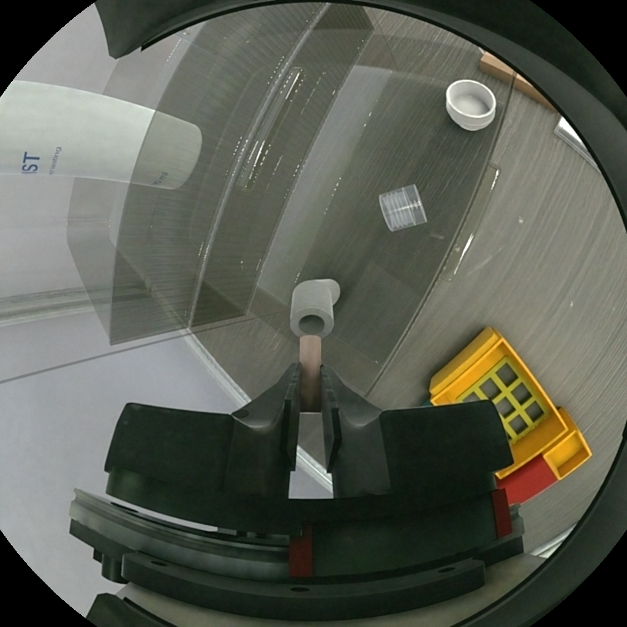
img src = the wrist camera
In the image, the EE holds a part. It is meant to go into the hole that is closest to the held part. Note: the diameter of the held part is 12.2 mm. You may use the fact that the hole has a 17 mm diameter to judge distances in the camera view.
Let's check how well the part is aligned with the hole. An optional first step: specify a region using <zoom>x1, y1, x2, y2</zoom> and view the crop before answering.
<zoom>250, 270, 400, 420</zoom>
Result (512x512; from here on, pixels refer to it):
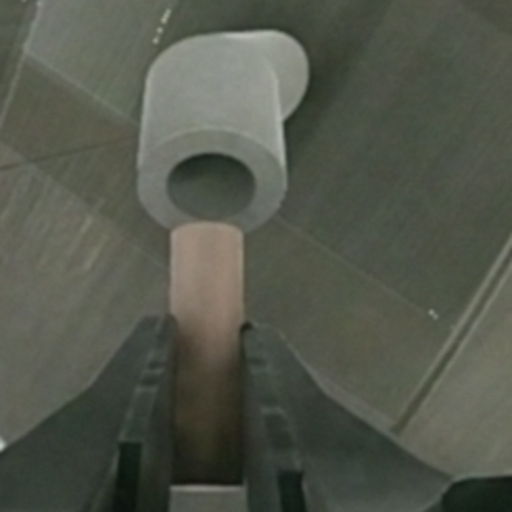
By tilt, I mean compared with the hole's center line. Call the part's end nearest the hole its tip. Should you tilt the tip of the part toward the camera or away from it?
away
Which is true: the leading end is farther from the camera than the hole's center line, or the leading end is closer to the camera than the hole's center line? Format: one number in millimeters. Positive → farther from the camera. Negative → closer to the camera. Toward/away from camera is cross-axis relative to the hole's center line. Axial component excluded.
-1
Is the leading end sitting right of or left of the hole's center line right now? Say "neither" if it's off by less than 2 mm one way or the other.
neither
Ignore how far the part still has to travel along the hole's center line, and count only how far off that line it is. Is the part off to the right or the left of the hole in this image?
The left
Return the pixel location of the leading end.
(207, 234)
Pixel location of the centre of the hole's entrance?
(211, 187)
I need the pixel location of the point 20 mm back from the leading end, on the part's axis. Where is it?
(206, 346)
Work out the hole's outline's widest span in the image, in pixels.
91
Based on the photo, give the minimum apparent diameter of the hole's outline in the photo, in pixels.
68
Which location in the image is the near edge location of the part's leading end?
(207, 222)
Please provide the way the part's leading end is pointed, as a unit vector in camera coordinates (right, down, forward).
[0.00, -0.91, 0.42]
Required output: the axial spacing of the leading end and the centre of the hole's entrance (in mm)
13
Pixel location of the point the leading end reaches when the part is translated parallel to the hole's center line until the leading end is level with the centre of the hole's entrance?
(207, 185)
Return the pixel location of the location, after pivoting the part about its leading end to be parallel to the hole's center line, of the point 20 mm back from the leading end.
(206, 323)
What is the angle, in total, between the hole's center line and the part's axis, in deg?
25
